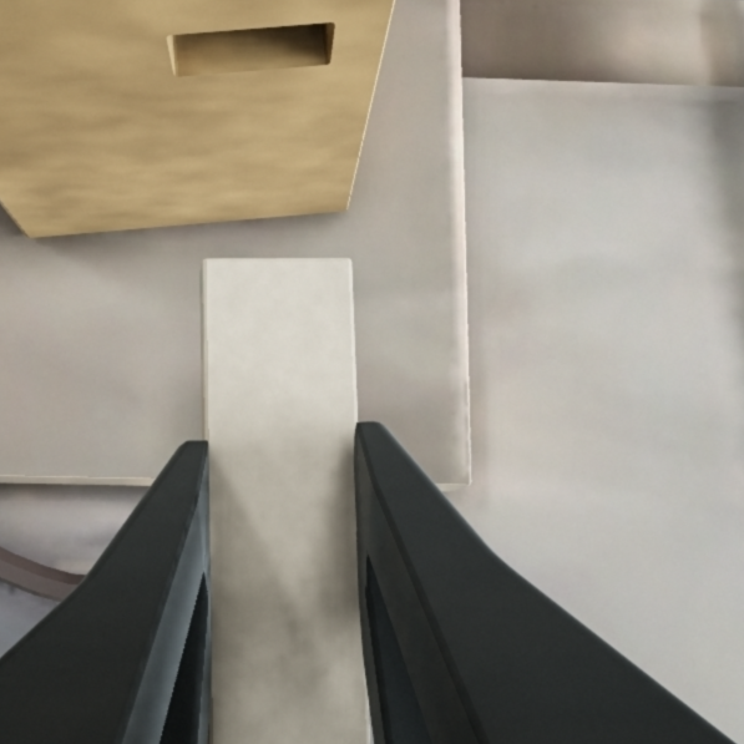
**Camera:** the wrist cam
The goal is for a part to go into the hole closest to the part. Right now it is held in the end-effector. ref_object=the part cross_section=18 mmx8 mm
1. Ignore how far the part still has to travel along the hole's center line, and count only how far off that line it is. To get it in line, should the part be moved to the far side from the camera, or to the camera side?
To the camera side, 6.8 mm.
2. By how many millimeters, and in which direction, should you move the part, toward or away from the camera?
6.8 mm toward the camera
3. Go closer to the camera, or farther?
Closer.
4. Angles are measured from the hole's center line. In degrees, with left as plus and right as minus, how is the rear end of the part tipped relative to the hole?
+4°
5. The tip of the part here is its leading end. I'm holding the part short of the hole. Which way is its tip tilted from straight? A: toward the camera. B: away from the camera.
A
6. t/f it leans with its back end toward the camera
false
